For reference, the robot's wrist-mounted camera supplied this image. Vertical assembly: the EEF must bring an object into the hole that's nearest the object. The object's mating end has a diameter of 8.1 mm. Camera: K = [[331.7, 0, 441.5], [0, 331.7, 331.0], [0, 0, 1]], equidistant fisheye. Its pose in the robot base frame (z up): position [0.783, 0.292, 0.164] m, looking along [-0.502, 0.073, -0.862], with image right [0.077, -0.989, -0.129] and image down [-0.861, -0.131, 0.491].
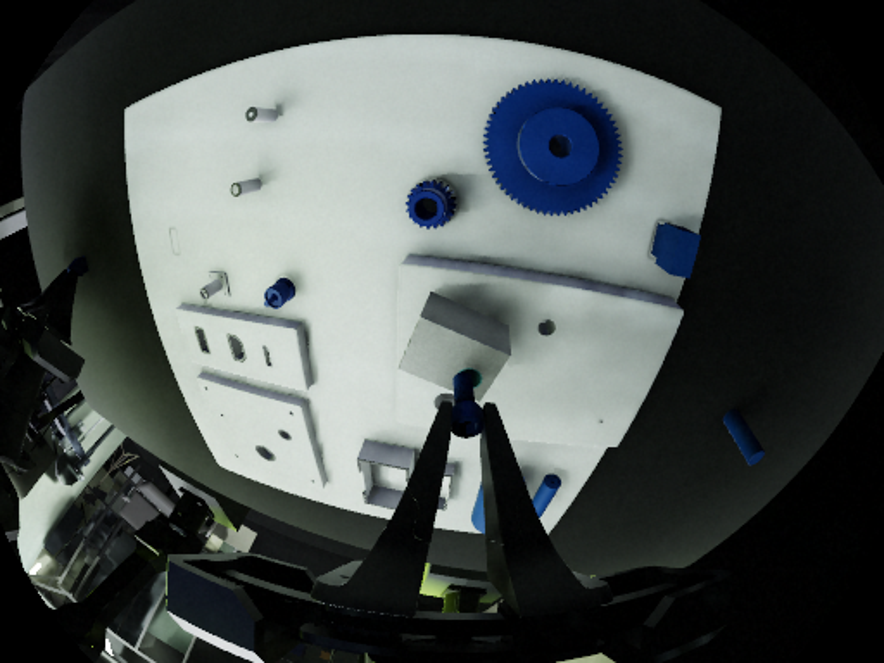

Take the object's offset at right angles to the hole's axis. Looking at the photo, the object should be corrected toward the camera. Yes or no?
No
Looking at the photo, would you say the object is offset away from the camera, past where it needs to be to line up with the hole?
No
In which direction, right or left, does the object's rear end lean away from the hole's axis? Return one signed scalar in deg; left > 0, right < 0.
-9
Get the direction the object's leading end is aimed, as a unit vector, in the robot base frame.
[0.02, 0.15, -0.99]
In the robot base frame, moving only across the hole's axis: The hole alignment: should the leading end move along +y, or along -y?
-y
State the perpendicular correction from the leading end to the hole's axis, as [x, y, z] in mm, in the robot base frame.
[-3.4, -3.1, 0.0]
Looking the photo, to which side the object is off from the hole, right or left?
Left
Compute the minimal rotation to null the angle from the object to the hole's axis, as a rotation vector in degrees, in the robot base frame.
[-9, 1, 0]
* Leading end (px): (462, 378)
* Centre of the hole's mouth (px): (469, 378)
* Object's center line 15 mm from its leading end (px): (464, 402)
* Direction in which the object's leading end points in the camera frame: [-0.02, -0.52, 0.85]
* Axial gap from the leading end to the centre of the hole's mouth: 4.9 mm
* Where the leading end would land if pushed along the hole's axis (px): (463, 371)
